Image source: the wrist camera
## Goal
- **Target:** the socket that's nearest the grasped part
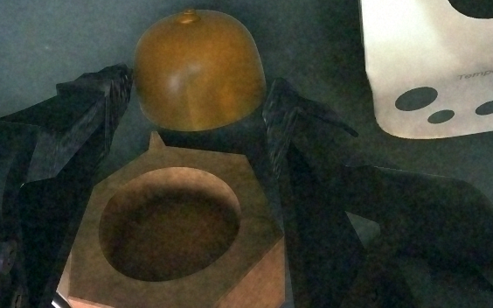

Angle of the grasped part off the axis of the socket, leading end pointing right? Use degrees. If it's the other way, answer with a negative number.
1
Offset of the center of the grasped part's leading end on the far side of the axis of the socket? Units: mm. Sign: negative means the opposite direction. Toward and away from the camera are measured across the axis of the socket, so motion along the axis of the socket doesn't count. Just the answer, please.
23.1
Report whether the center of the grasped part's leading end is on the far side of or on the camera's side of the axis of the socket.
Far side
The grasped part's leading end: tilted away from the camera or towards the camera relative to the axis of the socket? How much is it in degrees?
1° away
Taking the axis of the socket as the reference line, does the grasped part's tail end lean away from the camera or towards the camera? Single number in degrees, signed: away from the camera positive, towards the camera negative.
-1
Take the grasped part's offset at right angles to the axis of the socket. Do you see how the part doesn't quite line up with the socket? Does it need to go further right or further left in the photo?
It needs to go further left.
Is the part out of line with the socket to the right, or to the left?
right
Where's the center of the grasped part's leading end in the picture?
(202, 93)
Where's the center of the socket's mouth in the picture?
(169, 214)
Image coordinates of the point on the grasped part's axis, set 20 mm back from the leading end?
(194, 44)
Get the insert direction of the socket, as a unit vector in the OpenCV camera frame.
[0.12, 0.82, 0.56]
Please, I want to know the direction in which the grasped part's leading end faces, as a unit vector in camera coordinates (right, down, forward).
[0.12, 0.81, 0.58]
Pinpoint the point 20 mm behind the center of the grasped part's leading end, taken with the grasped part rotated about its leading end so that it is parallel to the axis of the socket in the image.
(195, 43)
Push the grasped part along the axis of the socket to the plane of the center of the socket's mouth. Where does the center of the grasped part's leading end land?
(212, 159)
